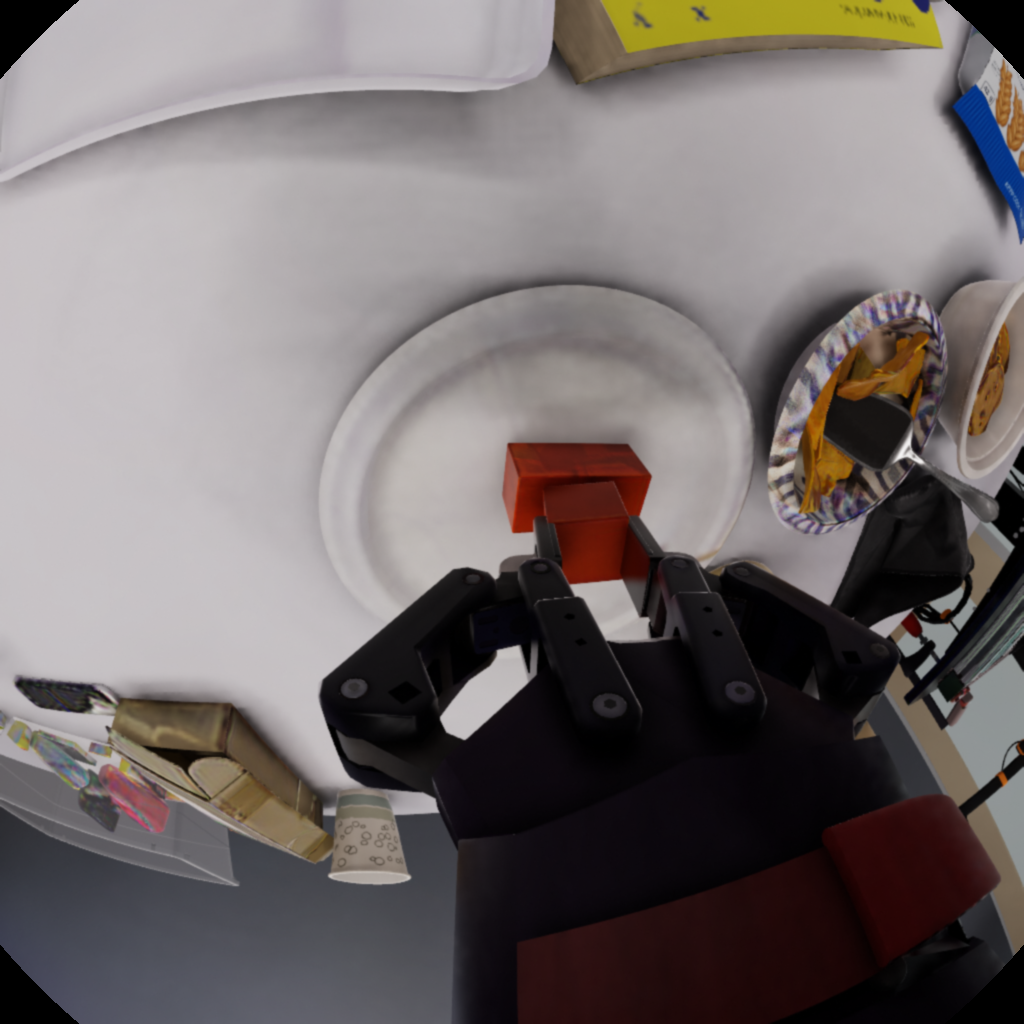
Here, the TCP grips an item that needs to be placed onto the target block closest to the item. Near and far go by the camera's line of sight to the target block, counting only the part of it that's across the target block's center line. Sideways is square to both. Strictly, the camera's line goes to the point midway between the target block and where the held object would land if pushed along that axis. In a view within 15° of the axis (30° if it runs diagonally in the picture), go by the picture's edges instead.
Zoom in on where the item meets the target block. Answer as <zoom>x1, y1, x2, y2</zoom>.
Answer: <zoom>440, 370, 700, 630</zoom>
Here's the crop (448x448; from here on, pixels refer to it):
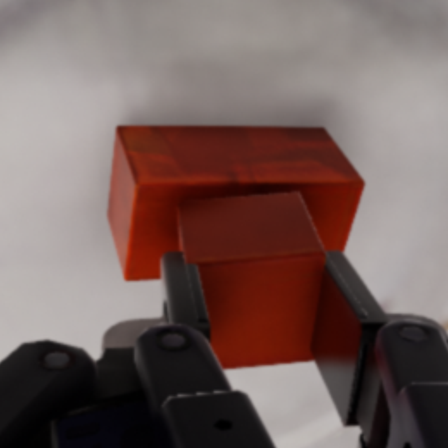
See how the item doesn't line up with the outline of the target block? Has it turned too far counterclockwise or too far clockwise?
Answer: counterclockwise
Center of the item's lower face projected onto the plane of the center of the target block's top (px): (234, 235)
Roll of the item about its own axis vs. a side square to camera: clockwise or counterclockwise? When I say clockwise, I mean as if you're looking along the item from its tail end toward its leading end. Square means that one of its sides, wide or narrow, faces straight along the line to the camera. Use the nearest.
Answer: Clockwise
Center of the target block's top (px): (246, 232)
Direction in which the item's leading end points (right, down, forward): [-0.01, -0.51, 0.86]
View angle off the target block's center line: 41.8°
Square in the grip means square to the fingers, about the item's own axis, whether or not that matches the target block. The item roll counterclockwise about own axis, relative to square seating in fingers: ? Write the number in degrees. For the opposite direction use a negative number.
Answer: 6.0
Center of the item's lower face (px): (240, 248)
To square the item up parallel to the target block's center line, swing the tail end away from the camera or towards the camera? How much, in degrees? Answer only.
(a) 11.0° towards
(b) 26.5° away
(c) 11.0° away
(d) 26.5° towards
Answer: c
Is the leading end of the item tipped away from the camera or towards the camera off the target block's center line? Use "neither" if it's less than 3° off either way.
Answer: Away
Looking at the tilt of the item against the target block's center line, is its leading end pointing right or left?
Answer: Right
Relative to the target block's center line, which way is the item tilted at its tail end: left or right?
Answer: Left
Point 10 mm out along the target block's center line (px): (259, 257)
